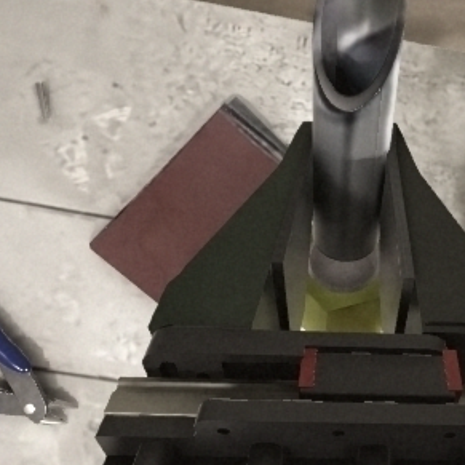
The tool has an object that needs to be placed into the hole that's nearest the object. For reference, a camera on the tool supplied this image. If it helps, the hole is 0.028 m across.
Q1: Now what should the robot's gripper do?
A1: Tilt the object's back end 4° closer to the camera, pivoting on its leading end. Then guide it straight in.
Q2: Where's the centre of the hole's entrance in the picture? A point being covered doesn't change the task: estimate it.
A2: (343, 258)
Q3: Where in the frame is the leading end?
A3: (346, 234)
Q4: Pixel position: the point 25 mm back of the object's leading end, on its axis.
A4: (348, 187)
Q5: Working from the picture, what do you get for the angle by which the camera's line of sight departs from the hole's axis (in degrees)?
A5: 34
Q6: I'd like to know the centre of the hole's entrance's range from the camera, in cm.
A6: 18.8 cm
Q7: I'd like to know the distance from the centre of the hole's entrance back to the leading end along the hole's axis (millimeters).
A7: 16.0
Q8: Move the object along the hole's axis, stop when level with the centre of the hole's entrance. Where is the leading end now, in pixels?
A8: (344, 258)
